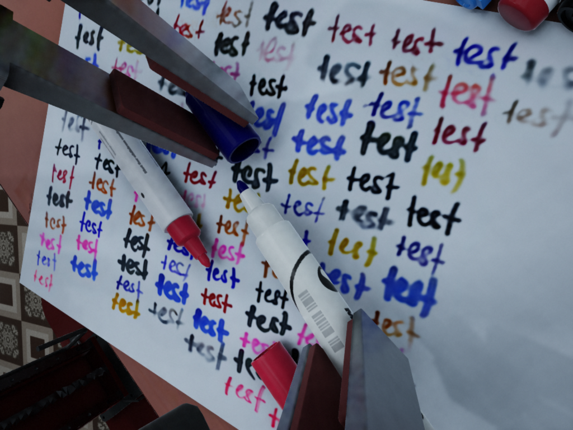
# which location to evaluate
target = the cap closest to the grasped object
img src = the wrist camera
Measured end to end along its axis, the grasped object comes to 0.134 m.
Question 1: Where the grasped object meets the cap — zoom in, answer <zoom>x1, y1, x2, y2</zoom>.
<zoom>160, 80, 310, 230</zoom>
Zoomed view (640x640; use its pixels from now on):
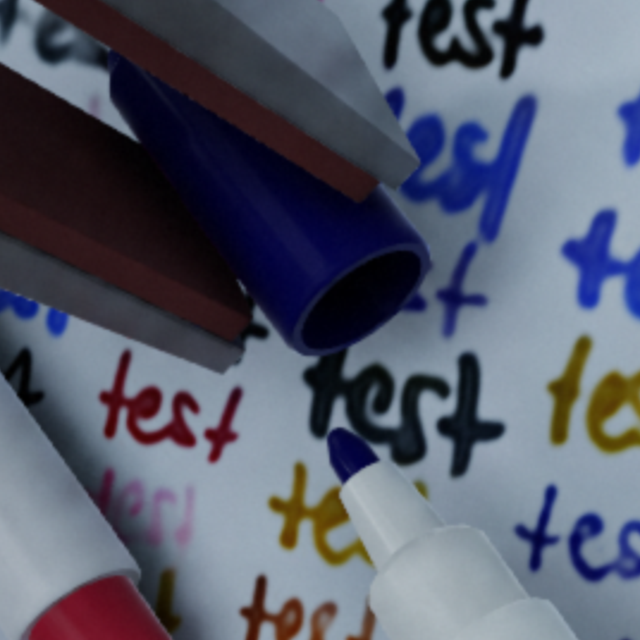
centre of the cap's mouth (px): (362, 301)
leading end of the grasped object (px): (332, 428)
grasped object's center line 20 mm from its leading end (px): (440, 589)
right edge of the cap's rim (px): (420, 258)
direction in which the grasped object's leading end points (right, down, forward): [-0.54, -0.78, 0.30]
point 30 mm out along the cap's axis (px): (550, 548)
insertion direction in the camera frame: [-0.59, -0.78, 0.20]
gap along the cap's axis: 6.0 mm
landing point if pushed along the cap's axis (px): (297, 381)
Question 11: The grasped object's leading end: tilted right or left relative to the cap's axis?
right
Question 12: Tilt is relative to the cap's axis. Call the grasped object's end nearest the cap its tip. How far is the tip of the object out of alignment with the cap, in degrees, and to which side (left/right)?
2 degrees, right
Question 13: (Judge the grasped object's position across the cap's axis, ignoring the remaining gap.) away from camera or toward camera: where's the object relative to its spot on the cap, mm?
away from camera, 6.3 mm
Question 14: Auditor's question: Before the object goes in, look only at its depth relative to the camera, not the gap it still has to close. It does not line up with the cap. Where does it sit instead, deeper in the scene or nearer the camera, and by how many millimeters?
Deeper in the scene, 6.3 mm
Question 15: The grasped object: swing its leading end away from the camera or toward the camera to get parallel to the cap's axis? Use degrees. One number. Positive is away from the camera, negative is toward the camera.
-6
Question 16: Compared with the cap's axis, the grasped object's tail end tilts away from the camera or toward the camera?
toward
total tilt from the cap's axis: 6°
